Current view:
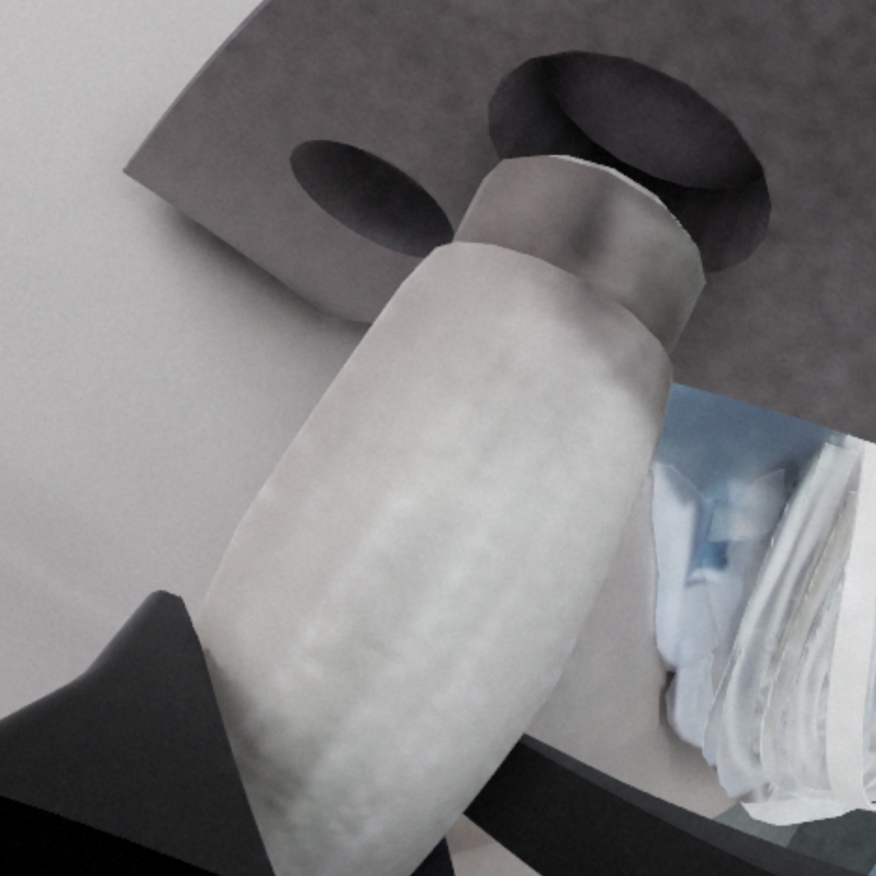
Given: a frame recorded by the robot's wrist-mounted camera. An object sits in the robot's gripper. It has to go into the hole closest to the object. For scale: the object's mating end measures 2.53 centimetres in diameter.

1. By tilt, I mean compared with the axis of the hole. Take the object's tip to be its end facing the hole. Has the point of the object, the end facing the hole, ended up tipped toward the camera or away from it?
Toward the camera

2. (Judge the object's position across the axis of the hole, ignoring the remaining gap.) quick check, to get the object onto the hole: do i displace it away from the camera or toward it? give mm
toward the camera, 1.8 mm

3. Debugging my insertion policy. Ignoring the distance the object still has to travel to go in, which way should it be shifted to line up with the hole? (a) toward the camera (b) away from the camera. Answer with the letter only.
a

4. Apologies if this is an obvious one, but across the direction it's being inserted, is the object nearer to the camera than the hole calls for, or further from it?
further
